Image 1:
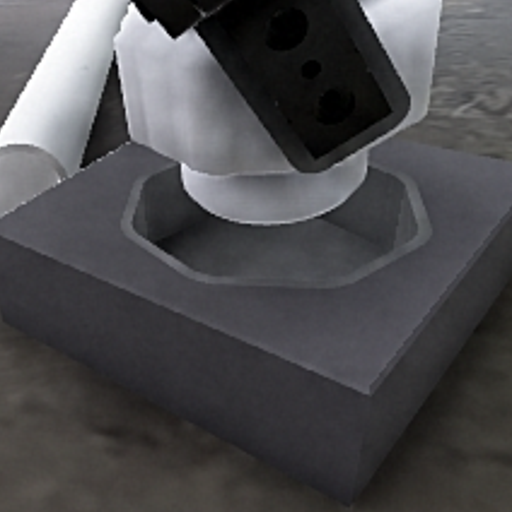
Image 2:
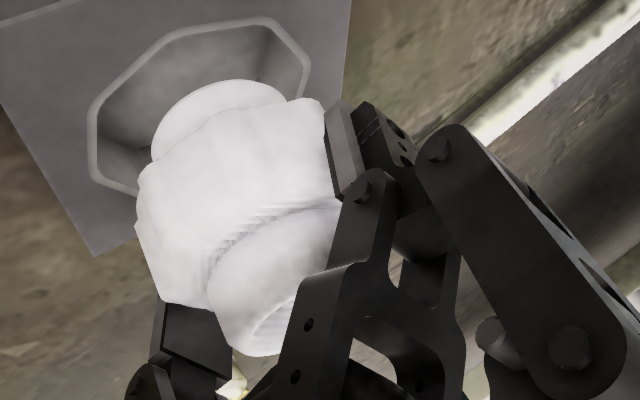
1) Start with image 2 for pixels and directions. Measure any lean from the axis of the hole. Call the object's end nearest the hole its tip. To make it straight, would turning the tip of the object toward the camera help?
Yes
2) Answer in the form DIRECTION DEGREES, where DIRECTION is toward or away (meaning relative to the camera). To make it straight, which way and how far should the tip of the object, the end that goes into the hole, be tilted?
toward 2.6
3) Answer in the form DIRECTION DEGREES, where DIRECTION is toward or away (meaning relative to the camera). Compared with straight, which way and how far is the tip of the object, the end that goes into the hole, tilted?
away 2.6
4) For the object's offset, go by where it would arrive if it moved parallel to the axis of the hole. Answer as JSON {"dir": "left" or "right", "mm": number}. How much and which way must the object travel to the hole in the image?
{"dir": "left", "mm": 1.8}
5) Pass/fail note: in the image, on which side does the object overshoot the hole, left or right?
Right
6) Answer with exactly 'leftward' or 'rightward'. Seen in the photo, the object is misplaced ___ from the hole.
rightward
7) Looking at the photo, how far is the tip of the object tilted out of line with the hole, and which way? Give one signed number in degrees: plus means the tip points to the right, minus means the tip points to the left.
5.4°
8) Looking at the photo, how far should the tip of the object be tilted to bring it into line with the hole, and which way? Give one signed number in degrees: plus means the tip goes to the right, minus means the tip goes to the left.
-5.4°
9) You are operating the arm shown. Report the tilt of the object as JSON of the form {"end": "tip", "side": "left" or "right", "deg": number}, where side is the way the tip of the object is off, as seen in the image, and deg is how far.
{"end": "tip", "side": "right", "deg": 5.4}
